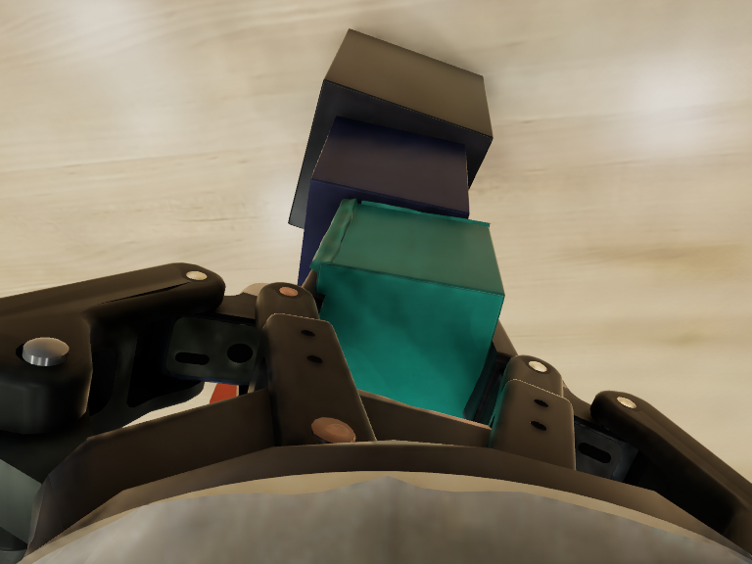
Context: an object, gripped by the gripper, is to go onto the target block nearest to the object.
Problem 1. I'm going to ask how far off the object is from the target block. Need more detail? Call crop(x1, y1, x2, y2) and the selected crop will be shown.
crop(200, 120, 590, 510)
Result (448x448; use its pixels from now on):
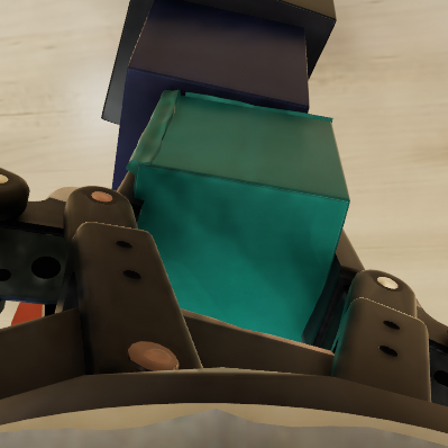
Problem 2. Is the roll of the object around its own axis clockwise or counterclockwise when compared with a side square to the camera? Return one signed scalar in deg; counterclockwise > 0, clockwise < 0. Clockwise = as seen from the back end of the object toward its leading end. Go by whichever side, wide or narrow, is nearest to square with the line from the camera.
-4
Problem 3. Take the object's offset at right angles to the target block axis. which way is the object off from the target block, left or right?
right
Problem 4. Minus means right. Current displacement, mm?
-9.6 mm
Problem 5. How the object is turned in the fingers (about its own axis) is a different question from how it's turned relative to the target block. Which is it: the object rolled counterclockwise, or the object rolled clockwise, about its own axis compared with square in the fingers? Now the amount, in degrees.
7 degrees counterclockwise
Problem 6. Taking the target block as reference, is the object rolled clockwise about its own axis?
no
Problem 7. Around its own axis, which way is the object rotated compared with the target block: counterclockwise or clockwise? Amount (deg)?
3 degrees counterclockwise
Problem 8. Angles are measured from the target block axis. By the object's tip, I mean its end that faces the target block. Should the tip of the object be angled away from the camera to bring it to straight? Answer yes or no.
no
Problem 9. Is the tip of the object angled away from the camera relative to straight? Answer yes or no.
yes
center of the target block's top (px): (201,161)
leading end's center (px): (233,177)
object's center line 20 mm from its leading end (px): (229,212)
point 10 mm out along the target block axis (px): (198,182)
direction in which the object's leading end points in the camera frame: [0.09, -0.45, 0.89]
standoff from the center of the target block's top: 5.3 mm
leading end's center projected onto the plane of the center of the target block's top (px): (234,165)
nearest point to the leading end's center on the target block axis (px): (199,172)
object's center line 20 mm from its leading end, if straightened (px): (228,225)
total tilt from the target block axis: 12 degrees
